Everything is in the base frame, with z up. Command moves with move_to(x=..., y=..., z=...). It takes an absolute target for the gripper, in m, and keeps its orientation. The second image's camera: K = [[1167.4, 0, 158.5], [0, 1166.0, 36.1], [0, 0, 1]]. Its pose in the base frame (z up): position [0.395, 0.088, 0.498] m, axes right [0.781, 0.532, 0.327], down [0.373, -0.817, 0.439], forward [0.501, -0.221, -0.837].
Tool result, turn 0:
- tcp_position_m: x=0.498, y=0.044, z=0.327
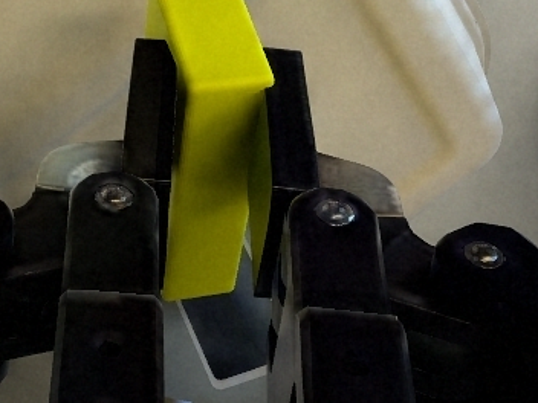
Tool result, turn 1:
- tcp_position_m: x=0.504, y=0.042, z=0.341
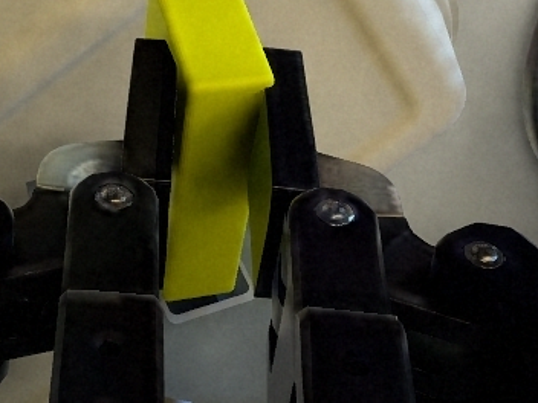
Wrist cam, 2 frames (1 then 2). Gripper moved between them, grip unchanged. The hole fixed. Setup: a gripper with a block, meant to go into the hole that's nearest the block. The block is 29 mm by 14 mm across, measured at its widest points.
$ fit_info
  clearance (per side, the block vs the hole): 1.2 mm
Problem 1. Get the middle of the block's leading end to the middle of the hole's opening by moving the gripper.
move_to(x=0.506, y=0.041, z=0.339)
